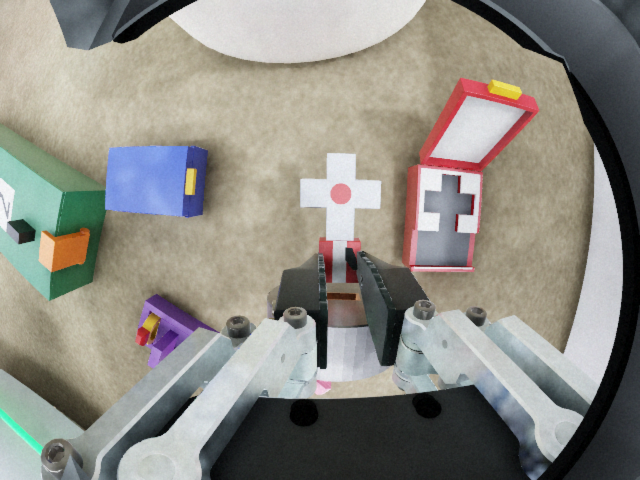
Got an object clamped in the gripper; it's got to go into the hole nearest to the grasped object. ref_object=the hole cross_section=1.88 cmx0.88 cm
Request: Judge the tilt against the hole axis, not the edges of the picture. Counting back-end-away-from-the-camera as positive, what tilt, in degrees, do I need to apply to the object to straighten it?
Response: 5 degrees

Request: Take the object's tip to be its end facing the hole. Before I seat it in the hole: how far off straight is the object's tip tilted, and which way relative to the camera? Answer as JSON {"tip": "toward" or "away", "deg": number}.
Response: {"tip": "away", "deg": 5}

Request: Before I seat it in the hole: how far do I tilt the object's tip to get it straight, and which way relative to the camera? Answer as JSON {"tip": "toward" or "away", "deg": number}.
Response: {"tip": "toward", "deg": 5}
